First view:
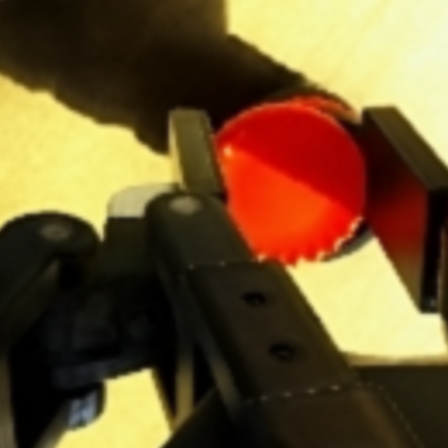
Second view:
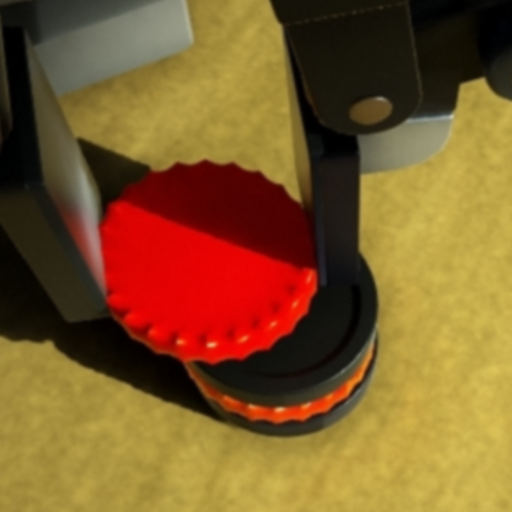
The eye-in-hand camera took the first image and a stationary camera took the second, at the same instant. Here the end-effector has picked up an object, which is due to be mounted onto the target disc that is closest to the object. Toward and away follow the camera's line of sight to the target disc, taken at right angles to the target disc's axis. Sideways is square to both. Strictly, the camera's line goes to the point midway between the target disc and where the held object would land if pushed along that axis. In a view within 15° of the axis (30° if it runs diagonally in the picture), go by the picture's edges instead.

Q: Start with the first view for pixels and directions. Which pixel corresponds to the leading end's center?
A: [278, 179]

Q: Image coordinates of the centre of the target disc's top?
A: [318, 192]

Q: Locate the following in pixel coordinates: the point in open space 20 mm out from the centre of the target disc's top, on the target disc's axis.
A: [347, 244]

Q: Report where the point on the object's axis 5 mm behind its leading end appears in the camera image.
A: [283, 189]

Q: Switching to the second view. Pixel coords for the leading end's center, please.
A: [212, 270]

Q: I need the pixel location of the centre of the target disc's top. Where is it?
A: [275, 299]

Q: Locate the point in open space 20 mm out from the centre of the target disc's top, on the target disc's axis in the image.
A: [268, 235]

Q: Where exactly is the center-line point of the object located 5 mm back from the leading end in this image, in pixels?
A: [207, 253]

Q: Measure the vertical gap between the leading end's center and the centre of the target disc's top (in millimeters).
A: 2.6 mm

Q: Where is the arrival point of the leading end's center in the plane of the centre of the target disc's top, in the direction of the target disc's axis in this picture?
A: [214, 278]

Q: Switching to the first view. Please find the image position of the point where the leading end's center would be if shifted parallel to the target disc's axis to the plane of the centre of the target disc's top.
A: [276, 173]

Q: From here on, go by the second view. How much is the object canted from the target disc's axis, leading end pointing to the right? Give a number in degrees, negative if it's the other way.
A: 1

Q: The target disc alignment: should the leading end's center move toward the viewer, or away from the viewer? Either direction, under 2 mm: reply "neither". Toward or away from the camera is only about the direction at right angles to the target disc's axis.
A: toward

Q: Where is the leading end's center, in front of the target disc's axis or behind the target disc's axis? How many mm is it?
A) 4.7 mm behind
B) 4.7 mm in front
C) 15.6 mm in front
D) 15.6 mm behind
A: A

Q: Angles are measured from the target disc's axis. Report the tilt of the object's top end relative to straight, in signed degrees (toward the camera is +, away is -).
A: -4°

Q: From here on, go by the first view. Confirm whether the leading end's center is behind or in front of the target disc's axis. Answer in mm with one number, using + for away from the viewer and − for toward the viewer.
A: -8.0
